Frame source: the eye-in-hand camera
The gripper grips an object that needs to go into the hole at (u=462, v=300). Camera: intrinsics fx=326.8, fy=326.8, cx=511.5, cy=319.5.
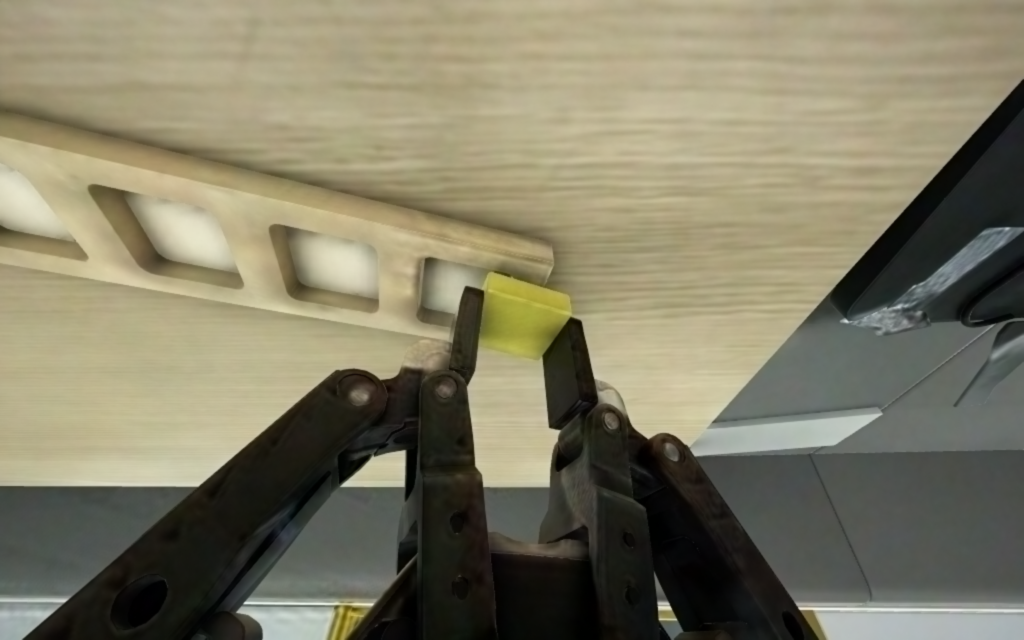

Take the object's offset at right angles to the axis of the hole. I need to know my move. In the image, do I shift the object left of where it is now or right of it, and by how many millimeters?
Left of it, 21.5 mm
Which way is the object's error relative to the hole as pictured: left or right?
Right
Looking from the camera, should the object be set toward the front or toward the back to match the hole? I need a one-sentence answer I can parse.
It should be set toward the back.
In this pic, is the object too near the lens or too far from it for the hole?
Too near
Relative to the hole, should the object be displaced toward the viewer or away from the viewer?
Away from the viewer
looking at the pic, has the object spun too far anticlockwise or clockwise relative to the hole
clockwise
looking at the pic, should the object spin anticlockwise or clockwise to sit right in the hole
anticlockwise
